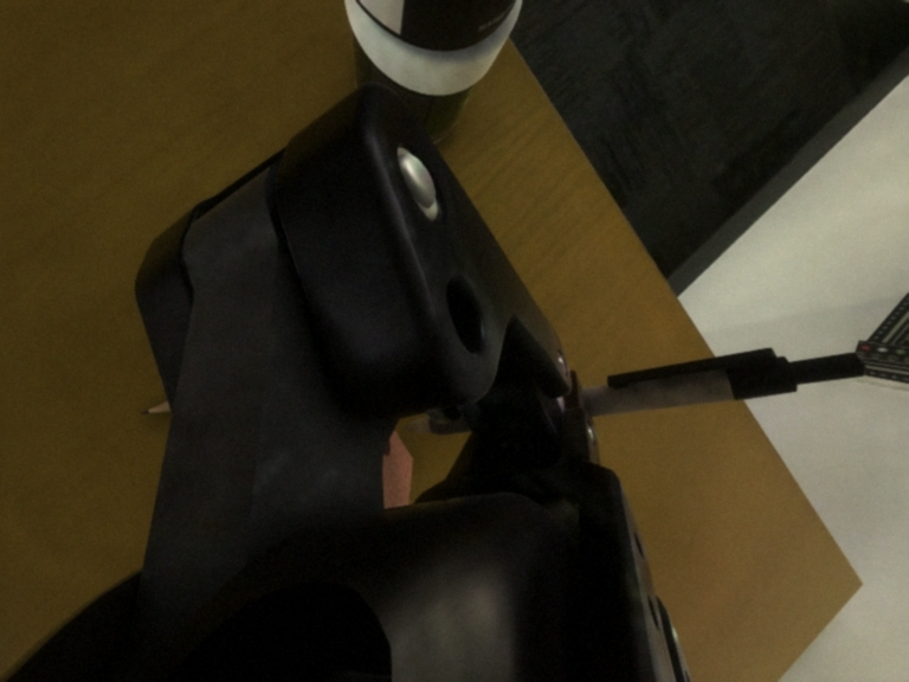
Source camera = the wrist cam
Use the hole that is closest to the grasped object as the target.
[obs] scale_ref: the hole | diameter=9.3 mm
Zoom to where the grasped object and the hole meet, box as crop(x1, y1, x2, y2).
crop(350, 390, 470, 510)
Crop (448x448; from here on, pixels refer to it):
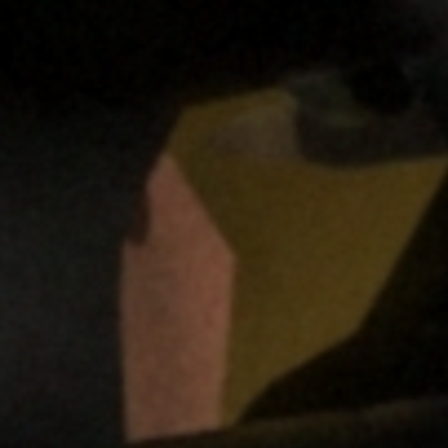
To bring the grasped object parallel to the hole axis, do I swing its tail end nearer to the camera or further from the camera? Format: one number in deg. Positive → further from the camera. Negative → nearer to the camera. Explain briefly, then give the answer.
If it were straight, the grasped object would be seen about 70° from end-on
It's seen about 46° from end-on
Its tail end leans 70 - 46 = 24° nearer to the camera, so its leading end points further from the camera
=> 24
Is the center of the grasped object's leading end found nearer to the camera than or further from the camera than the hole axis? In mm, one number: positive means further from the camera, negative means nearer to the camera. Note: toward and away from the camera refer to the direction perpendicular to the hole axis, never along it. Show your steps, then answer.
Leading end at (198, 143), hole at (134, 206)
Gap along the axis ≈ 8.8 mm
Pushed straight in, it lands at (129, 155)
Its miss has a component of 1.0 px further from the camera
Scale that way ≈ 3.34 px/mm
Offset = 1.0 / 3.34 = 0.3 mm
=> 0.3
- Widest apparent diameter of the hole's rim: 80 px
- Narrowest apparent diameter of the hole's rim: 31 px
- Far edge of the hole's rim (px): (149, 202)
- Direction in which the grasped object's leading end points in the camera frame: [-0.80, 0.24, 0.55]
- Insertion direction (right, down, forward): [-0.97, 0.20, 0.16]
